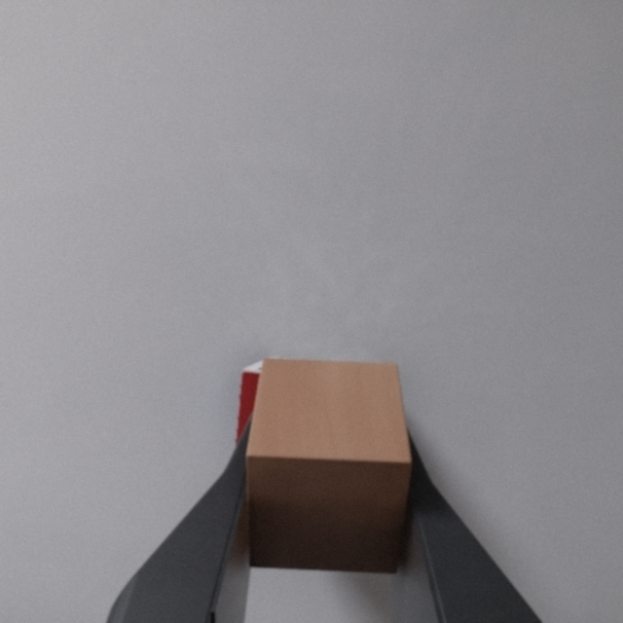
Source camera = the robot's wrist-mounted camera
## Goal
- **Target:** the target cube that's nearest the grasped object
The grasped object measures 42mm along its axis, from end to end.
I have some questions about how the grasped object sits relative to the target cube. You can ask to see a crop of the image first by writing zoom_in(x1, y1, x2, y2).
zoom_in(210, 210, 560, 560)
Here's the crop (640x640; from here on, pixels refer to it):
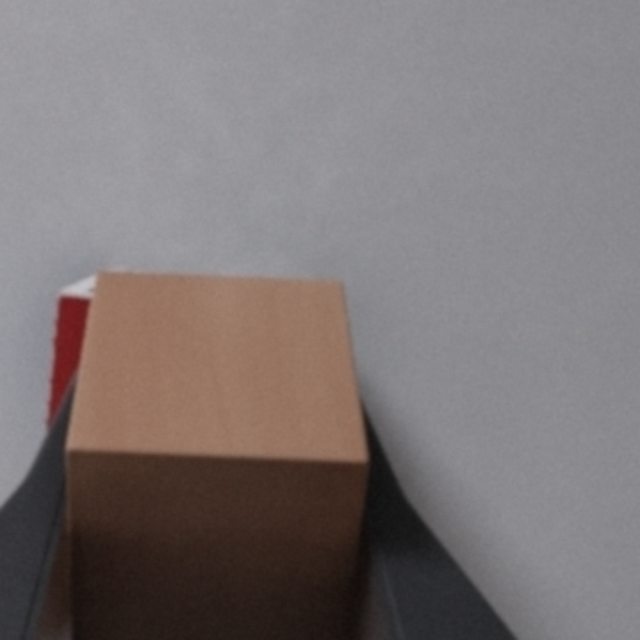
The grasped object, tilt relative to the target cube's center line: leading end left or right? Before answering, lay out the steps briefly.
Leading end at (214, 371)
30 mm back along its center line: (212, 501)
If it were straight, that would be at (178, 411)
The difference has a component of 29.3 px right
At about 6.94 px/mm, that's 29.3 / 6.94 = 4.2 mm
Its back end leans asin(4.2 / 30) = 8° that way, so its leading end points left
=> left
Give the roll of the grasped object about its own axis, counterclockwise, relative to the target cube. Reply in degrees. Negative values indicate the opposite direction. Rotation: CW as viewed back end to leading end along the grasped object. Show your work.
Across its leading end, its midline runs from (96, 366) to (332, 376)
Matched to the target cube, that would run from (96, 365) to (332, 377)
So it's rolled about 1° counterclockwise
=> 1
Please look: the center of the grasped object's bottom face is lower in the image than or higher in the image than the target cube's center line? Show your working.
Leading end at (214, 371), target cube at (154, 416)
Gap along the axis ≈ 13.3 mm
Pushed straight on, it lands at (227, 356)
Its miss has a component of 63.0 px up in the image
Scale that way ≈ 5.63 px/mm
Offset = 63.0 / 5.63 = 11.2 mm
=> higher
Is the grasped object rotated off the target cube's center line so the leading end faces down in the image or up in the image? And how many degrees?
27° up
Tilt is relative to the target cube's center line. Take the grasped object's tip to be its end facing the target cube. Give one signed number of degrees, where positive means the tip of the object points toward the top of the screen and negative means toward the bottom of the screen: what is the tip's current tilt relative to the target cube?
27
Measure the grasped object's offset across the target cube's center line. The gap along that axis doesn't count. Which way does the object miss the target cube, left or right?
right
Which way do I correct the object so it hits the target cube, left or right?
left
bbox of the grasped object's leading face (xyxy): [96, 266, 343, 466]
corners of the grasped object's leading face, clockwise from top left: (96, 266), (343, 276), (322, 466), (97, 457)
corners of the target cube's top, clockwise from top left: (55, 290), (278, 318), (255, 546), (35, 511)
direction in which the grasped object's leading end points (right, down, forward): [0.03, -0.49, 0.87]
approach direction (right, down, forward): [0.19, -0.04, 0.98]
